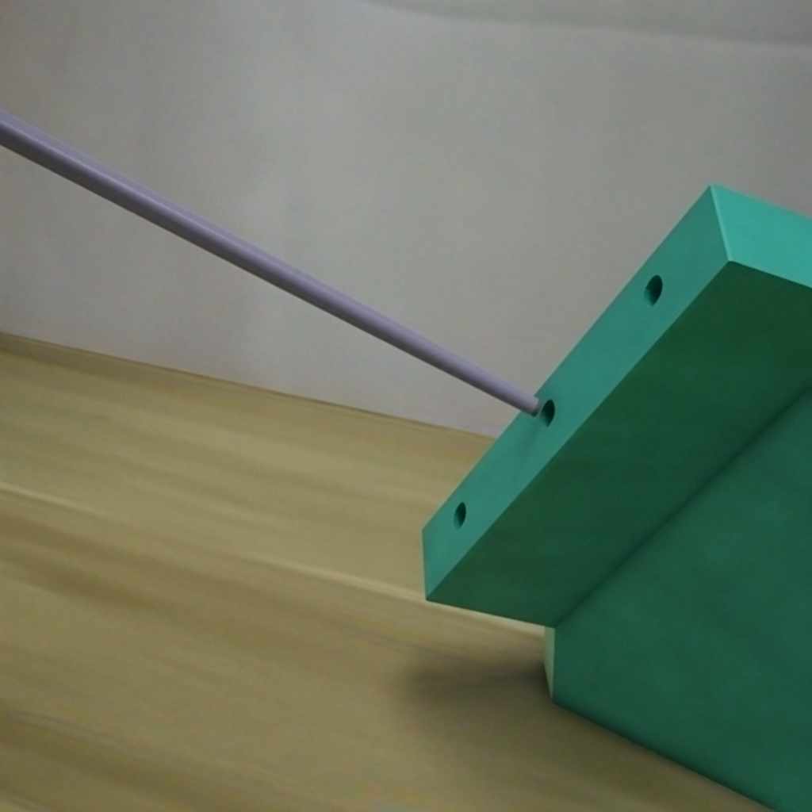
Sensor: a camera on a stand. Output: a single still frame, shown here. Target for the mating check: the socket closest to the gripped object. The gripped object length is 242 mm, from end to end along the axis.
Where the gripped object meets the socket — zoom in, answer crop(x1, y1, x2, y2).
crop(430, 330, 600, 500)
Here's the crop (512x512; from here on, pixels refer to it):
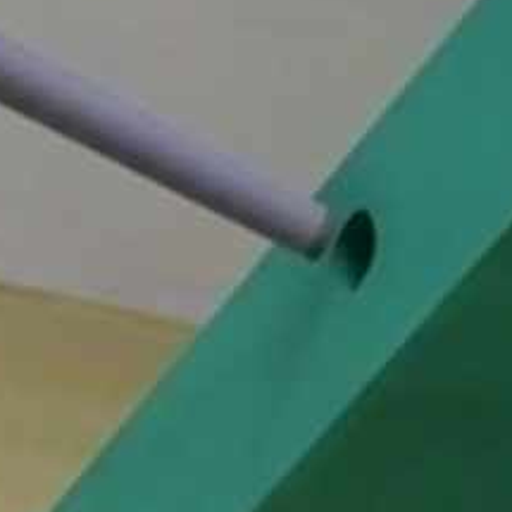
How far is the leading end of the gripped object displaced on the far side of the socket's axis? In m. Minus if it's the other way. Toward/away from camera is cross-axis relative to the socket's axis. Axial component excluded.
0.000
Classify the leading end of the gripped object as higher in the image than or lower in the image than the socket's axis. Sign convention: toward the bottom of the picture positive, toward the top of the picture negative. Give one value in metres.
-0.001
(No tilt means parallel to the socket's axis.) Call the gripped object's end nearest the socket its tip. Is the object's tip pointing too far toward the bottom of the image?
Yes
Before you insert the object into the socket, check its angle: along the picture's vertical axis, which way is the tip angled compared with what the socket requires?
Down
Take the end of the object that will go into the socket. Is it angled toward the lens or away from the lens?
Toward the lens
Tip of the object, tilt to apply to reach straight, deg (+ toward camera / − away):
-19°
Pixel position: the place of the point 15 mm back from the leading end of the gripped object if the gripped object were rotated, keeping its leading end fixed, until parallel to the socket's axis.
[145, 188]
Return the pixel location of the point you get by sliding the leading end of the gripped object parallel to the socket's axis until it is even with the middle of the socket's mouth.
[353, 246]
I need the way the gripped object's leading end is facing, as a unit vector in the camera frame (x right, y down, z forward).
[0.89, 0.46, 0.04]
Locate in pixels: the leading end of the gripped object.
[328, 239]
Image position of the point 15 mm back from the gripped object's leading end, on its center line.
[145, 144]
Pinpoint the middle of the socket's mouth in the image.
[352, 253]
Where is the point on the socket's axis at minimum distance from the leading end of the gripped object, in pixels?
[327, 246]
